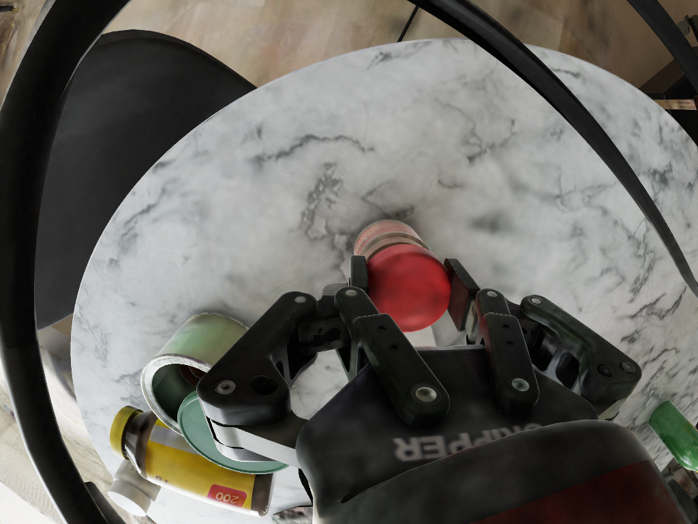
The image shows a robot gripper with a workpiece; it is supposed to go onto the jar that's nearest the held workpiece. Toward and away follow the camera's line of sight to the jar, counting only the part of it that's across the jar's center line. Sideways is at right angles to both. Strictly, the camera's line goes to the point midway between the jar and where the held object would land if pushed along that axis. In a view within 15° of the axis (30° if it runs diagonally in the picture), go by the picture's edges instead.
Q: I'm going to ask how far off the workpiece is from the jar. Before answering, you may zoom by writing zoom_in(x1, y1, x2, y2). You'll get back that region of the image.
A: zoom_in(340, 220, 480, 360)
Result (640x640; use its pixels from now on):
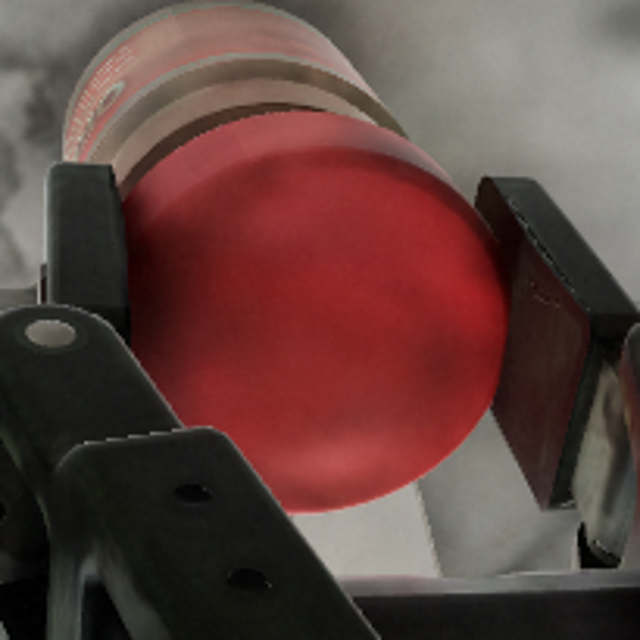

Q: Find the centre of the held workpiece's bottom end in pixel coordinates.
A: [291, 296]

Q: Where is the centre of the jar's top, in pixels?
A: [272, 267]

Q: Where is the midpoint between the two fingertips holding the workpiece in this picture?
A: [284, 240]

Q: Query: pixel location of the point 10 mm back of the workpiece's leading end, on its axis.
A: [308, 339]

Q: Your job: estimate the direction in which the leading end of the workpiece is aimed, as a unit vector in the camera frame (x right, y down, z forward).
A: [-0.03, -0.39, 0.92]

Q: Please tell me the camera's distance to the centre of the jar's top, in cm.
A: 17.8 cm

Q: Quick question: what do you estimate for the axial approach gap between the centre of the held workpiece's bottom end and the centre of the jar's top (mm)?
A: 10.5 mm

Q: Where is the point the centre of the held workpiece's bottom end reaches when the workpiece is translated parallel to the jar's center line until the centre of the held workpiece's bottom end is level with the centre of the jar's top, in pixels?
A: [279, 260]

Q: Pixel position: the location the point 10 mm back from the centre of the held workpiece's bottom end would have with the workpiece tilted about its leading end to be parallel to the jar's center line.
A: [304, 334]

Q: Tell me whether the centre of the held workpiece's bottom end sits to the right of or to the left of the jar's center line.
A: Right

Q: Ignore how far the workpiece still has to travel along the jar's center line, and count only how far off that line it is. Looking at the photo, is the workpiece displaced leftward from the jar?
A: No

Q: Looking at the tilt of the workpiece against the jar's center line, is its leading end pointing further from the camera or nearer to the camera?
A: Nearer

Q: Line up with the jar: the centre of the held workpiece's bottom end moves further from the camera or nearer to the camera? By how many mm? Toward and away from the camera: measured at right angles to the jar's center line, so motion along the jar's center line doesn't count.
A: Further, 0.6 mm

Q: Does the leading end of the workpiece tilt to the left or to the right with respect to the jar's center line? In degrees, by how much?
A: Left, 1.5°
